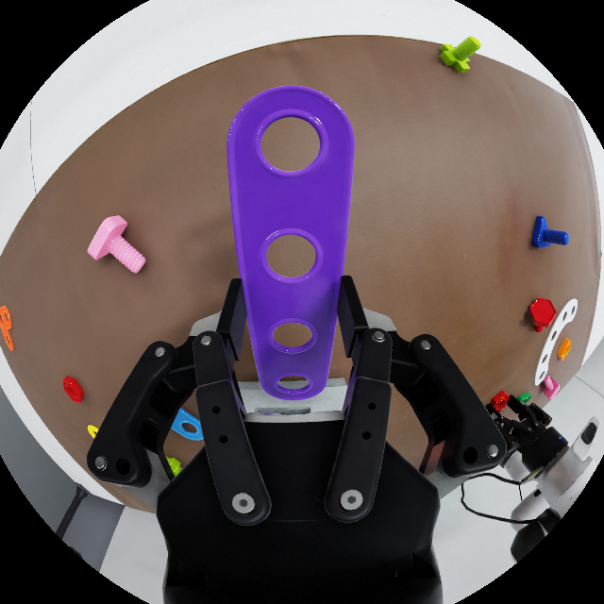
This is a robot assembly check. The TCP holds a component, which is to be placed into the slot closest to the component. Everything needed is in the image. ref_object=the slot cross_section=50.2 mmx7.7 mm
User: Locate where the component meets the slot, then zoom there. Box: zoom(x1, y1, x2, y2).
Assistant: zoom(140, 230, 400, 490)
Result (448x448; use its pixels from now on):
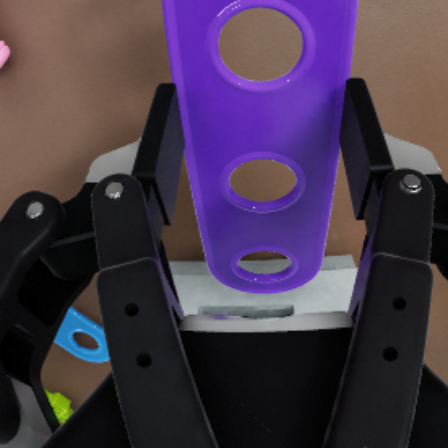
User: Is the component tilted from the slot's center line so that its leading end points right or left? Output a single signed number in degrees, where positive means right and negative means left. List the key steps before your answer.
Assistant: Leading end at [265, 291]
50 mm back along its center line: [263, 230]
If it were straight, that would be at [261, 238]
The difference has a component of 4.0 px right
At about 2.5 px/mm, that's 4.0 / 2.5 = 1.6 mm
Its tail end leans asin(1.6 / 50) = 2° that way, so its leading end points left
=> -2
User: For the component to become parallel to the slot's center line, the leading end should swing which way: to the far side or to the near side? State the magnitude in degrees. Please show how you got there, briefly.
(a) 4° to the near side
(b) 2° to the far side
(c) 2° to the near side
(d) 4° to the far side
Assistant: If it were straight, the component would be seen about 25° from end-on
It's seen about 29° from end-on
Its tail end leans 29 - 25 = 4° to the far side, so its leading end points to the near side
=> d
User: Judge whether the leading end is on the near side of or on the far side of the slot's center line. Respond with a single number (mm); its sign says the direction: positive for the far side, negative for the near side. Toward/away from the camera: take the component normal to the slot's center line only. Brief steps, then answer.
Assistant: Leading end at [265, 291], slot at [245, 312]
Gap along the axis ≈ 11.3 mm
Pushed straight in, it lands at [265, 300]
Its miss has a component of 9.5 px to the far side
Scale that way ≈ 1.74 px/mm
Offset = 9.5 / 1.74 = 5.5 mm
=> 5.5
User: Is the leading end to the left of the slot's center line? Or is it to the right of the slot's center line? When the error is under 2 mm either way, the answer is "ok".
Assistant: right
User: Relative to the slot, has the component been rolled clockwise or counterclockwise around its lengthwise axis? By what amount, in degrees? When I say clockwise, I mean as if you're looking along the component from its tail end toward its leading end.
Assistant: clockwise, 1°
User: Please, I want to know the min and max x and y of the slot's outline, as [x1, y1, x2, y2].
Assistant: [196, 303, 295, 319]
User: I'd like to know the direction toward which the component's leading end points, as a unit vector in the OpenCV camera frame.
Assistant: [-0.02, 0.80, 0.60]
